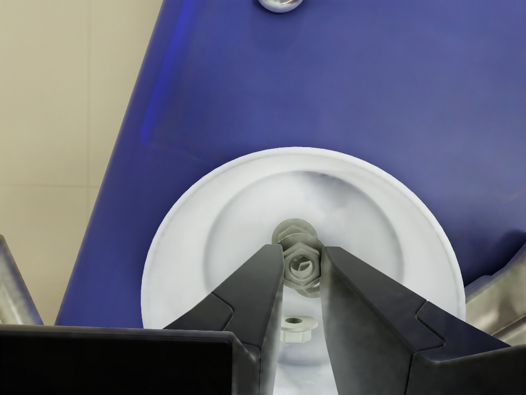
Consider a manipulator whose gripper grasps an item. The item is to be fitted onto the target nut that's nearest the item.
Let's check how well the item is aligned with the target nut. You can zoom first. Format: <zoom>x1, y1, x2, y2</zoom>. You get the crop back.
<zoom>250, 190, 360, 300</zoom>
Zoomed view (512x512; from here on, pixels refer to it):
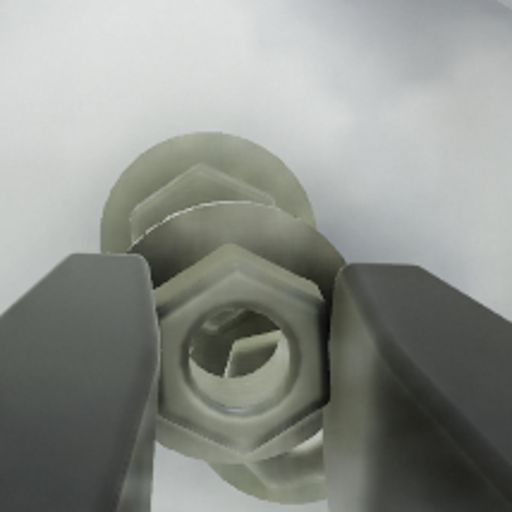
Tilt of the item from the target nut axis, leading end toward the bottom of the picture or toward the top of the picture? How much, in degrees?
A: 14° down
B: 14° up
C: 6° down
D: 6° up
D
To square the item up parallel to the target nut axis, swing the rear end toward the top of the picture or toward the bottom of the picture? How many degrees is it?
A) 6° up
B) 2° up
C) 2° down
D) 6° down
A
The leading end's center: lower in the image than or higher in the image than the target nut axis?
lower
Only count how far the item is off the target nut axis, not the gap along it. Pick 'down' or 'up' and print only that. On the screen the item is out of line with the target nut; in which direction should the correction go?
up
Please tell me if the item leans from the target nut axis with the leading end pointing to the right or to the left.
left
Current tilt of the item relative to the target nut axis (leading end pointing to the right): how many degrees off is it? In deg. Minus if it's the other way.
-6
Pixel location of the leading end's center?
[231, 329]
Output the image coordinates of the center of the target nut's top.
[206, 250]
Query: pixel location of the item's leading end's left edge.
[97, 331]
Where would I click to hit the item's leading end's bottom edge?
[229, 458]
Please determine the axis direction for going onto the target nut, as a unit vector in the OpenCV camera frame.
[0.10, -0.04, 0.99]
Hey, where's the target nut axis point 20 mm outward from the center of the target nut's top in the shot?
[194, 303]
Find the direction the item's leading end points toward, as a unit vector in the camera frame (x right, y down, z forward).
[0.00, -0.15, 0.99]
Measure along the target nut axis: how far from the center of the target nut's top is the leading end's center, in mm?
Can't tell exactly from nearly end-on: probably 10 to 25 mm. A look from the side would help.
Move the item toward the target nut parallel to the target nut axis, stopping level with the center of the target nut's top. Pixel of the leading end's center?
[238, 269]
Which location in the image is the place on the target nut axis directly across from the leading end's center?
[193, 307]
